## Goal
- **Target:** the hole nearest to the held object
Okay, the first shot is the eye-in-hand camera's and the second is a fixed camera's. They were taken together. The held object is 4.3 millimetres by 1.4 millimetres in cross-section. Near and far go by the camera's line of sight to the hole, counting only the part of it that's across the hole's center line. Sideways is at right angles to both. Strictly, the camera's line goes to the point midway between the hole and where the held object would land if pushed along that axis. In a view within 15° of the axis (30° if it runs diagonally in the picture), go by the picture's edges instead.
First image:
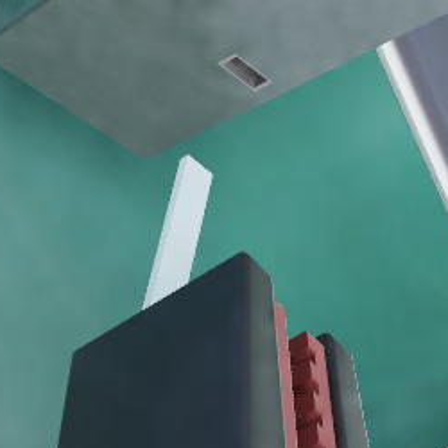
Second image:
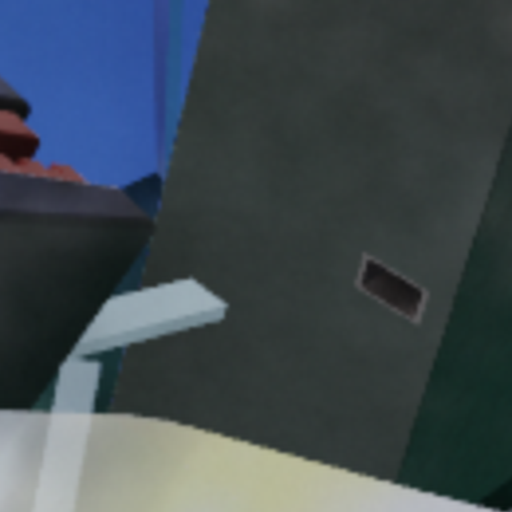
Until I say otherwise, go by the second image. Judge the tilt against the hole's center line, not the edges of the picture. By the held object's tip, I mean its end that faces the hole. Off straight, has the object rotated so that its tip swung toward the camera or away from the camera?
Away from the camera
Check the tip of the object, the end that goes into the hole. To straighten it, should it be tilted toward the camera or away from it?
Toward the camera
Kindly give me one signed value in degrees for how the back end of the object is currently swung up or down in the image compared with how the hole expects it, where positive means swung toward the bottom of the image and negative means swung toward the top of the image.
-10.0°
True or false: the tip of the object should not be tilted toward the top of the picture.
False
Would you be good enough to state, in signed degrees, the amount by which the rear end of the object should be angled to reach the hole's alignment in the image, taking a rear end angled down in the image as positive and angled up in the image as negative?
+10.0°
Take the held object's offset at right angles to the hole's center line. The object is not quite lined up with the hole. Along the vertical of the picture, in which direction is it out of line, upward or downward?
Upward
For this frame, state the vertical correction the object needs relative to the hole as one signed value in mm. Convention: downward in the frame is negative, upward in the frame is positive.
-7.5 mm
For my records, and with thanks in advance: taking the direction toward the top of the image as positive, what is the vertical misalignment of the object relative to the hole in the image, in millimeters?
+7.5 mm
